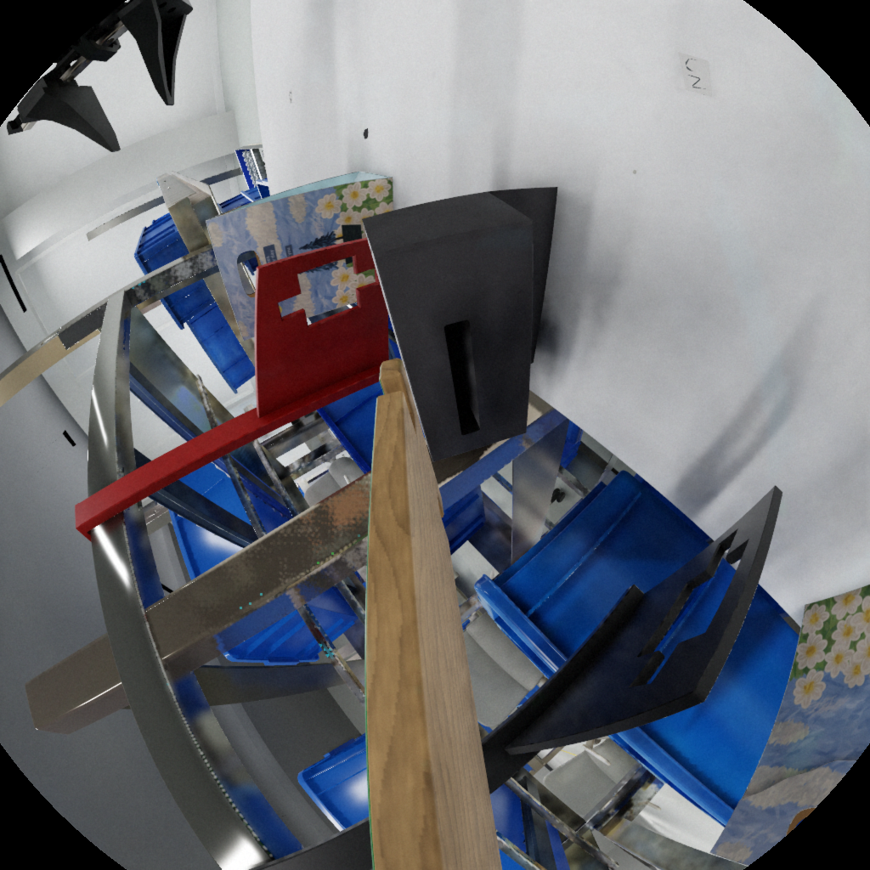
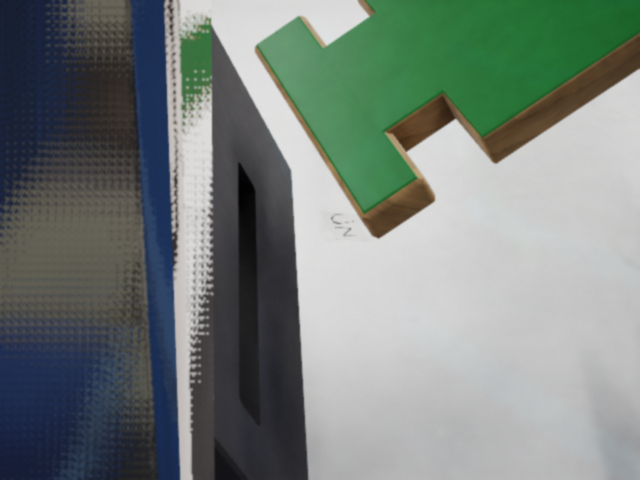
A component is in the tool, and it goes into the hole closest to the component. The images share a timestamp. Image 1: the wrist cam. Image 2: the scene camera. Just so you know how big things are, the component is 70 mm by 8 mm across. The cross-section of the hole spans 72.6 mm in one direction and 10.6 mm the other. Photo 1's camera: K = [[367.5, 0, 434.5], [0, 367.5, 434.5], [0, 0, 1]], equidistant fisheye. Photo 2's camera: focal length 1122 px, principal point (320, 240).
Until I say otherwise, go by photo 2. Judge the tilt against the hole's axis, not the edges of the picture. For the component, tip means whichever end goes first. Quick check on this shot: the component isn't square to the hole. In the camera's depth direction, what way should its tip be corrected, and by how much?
Away from the camera, 9°
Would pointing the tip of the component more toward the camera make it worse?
Yes
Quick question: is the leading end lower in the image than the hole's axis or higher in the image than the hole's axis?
Higher
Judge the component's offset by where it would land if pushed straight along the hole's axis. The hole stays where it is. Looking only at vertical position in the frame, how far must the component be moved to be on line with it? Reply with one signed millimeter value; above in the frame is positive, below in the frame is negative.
-26.3 mm
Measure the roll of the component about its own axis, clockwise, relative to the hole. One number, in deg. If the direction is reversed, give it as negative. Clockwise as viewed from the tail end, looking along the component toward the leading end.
0
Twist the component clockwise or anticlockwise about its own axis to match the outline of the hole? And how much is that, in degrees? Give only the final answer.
0°
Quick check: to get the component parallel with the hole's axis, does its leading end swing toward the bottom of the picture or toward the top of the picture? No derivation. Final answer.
Up
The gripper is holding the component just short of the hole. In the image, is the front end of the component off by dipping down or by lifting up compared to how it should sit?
down
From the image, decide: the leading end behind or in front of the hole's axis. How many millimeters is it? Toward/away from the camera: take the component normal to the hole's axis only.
In front, 14.0 mm
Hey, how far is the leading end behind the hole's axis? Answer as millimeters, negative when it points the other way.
-14.0
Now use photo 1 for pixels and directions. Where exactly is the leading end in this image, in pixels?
(414, 437)
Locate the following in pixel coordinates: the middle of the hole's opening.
(465, 385)
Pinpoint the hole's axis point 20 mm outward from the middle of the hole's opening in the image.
(479, 417)
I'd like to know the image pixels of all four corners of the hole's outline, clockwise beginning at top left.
(443, 325), (469, 319), (480, 430), (461, 435)
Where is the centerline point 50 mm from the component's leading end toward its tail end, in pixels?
(423, 534)
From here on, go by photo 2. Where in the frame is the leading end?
(307, 135)
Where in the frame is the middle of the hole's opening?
(248, 282)
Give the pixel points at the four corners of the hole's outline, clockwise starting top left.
(238, 159), (255, 189), (260, 428), (239, 400)
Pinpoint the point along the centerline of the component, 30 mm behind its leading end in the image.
(429, 53)
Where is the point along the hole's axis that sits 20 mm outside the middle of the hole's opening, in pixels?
(331, 257)
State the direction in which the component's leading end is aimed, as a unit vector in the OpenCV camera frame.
[-0.83, 0.55, 0.06]
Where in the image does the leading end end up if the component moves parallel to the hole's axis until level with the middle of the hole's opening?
(193, 173)
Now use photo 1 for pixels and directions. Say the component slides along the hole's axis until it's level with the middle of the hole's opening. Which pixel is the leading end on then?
(401, 393)
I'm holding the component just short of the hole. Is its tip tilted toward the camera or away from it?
Away from the camera.
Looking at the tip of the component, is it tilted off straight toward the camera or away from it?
Away
